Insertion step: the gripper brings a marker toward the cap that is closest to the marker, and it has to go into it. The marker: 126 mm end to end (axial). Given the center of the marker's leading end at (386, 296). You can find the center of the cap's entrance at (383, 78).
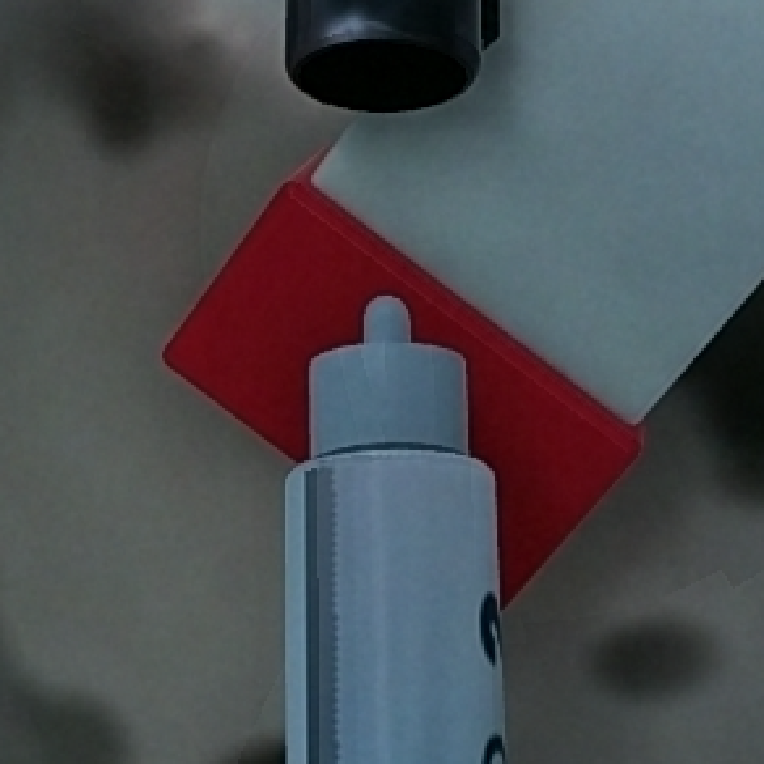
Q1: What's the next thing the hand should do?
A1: Move the marker 1.8 mm to the near side. Then push it straight in.
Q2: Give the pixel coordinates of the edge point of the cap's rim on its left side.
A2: (298, 78)
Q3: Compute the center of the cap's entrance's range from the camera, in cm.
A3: 13.5 cm
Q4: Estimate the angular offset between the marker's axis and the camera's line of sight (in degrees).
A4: 72°
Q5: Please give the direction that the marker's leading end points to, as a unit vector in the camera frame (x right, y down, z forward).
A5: [-0.02, -0.96, 0.29]
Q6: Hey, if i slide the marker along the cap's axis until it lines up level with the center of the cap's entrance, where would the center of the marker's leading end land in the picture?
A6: (386, 87)
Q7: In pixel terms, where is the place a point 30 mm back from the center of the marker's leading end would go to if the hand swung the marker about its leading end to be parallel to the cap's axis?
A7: (384, 711)
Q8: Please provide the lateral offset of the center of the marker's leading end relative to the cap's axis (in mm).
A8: 1.8 mm
